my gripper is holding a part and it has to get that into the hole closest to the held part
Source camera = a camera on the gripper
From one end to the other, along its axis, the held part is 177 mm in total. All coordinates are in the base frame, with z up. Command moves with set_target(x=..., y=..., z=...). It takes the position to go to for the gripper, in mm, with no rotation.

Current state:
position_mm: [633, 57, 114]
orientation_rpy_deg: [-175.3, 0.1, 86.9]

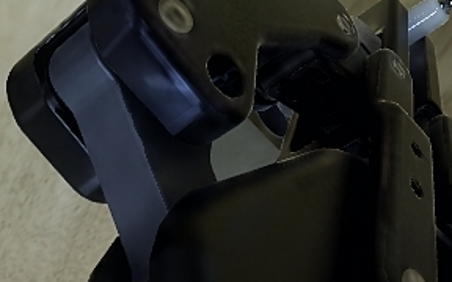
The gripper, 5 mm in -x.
set_target(x=628, y=57, z=114)
